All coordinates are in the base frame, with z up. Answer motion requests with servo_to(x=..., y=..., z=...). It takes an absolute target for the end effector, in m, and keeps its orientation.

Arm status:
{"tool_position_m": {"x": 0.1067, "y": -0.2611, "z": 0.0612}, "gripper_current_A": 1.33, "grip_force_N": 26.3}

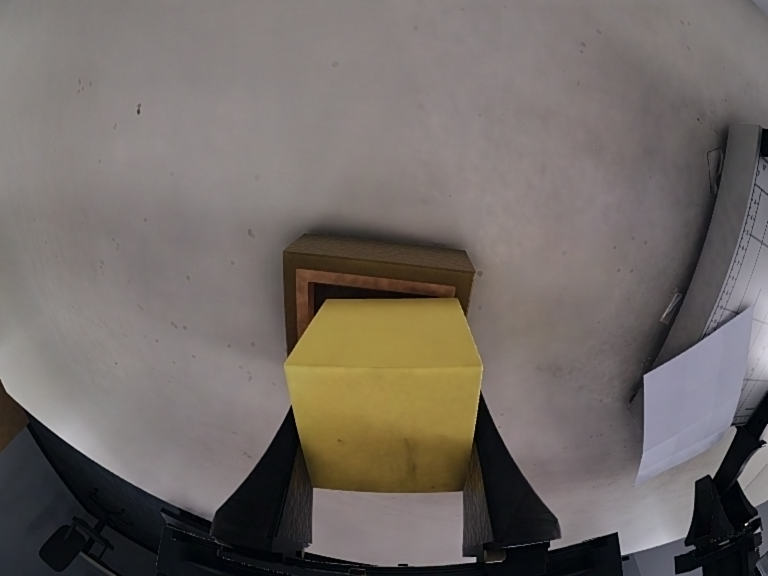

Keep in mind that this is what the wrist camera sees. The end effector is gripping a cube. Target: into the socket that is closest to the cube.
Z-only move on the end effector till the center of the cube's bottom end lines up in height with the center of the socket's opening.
servo_to(x=0.1067, y=-0.2611, z=0.0580)
